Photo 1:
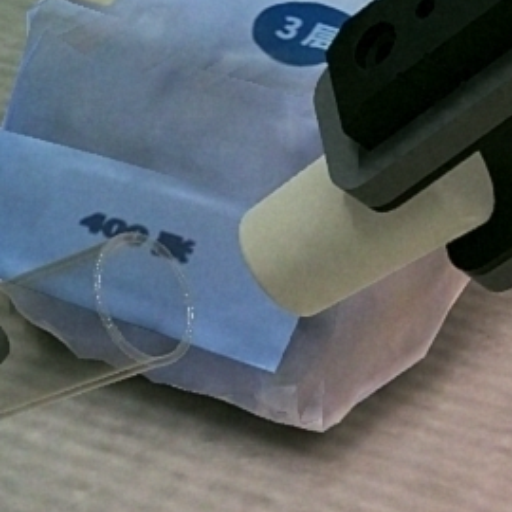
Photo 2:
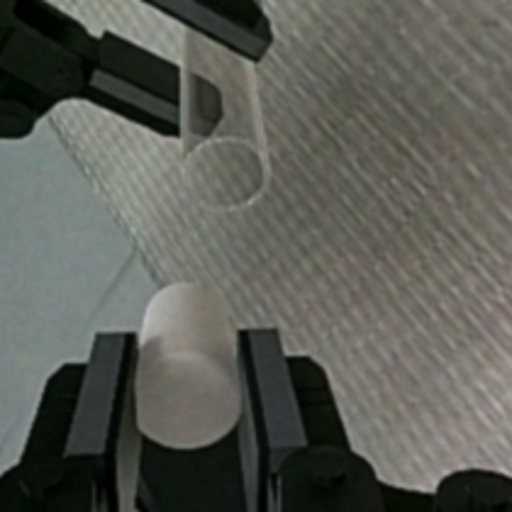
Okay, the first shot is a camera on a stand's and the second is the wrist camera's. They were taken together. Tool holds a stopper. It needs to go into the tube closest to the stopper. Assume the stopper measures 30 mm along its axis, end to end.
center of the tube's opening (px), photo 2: [226, 176]
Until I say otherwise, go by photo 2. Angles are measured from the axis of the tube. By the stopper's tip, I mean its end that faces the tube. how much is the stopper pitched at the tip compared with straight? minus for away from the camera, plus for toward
-14°
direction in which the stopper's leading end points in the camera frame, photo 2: [-0.07, -0.41, 0.91]
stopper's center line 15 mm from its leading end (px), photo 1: [362, 211]
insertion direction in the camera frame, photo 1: [-0.83, 0.25, 0.50]
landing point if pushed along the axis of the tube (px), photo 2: [185, 214]
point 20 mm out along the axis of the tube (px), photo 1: [250, 260]
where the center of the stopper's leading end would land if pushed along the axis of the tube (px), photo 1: [92, 333]
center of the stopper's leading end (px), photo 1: [276, 266]
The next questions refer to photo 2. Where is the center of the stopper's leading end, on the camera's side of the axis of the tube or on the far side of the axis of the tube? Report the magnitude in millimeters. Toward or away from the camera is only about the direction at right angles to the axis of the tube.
far side, 10.0 mm
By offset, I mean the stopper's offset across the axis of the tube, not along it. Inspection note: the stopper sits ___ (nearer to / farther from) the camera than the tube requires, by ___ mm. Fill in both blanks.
Farther from, 10.0 mm
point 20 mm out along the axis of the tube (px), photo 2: [230, 230]
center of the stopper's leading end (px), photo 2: [186, 316]
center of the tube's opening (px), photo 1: [148, 298]
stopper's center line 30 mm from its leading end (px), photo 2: [186, 405]
